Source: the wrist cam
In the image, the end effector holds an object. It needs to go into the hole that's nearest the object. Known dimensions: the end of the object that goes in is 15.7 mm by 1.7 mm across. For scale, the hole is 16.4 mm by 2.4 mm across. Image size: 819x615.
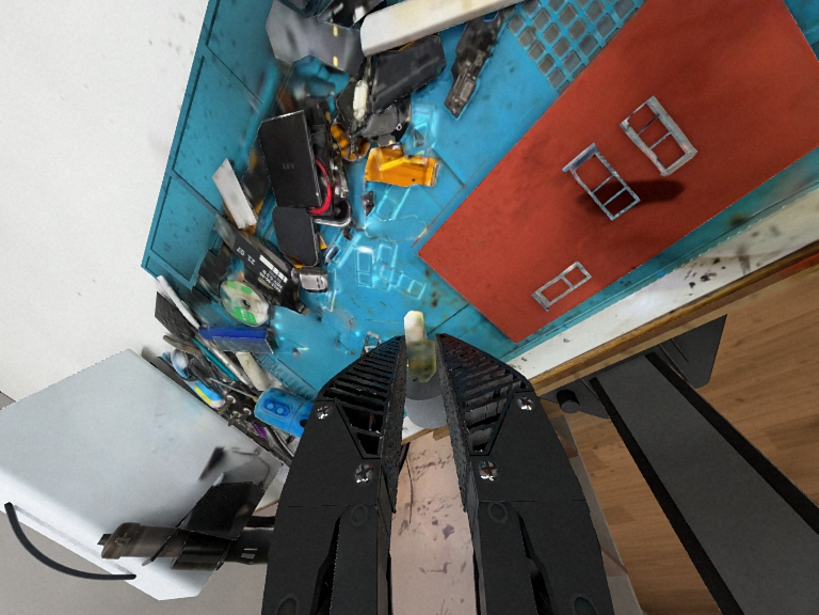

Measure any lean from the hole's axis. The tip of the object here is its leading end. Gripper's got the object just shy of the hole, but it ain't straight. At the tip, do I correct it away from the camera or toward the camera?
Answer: Toward

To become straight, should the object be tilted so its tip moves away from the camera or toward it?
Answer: It should be tilted so its tip moves toward the camera.

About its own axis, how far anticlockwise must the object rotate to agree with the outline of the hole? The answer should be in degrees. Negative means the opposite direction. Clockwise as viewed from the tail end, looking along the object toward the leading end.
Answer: -1

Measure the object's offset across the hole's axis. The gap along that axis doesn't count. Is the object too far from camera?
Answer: No

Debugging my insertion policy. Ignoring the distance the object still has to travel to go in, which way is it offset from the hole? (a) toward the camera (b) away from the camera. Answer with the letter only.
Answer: a

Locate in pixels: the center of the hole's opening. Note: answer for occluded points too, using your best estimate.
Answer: (426, 377)

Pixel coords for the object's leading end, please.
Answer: (425, 381)

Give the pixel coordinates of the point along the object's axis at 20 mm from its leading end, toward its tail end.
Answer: (418, 353)

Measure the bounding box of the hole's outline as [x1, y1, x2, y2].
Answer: [412, 373, 440, 381]

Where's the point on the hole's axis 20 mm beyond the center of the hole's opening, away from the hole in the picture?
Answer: (417, 348)

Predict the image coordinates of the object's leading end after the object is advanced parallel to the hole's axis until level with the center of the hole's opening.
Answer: (425, 383)

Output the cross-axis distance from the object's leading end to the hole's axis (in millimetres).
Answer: 5.0

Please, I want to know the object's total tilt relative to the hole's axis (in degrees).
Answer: 6
